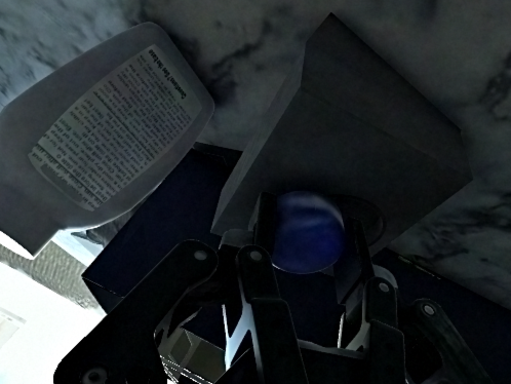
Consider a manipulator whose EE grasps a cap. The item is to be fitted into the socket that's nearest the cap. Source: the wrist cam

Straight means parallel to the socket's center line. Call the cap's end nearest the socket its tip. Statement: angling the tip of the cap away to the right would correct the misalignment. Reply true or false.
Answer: true
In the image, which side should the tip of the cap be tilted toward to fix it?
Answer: Right
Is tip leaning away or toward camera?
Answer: away
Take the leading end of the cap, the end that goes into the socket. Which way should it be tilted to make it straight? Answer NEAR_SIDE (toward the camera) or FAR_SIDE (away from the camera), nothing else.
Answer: NEAR_SIDE
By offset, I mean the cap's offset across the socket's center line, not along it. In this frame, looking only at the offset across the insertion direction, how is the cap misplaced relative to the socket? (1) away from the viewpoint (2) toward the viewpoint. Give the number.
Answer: 2
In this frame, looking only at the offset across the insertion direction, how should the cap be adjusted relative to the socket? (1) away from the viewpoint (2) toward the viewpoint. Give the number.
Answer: 1
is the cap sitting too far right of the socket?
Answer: no
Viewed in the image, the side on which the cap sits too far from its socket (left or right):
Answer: Left
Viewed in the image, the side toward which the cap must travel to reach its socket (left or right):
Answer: Right
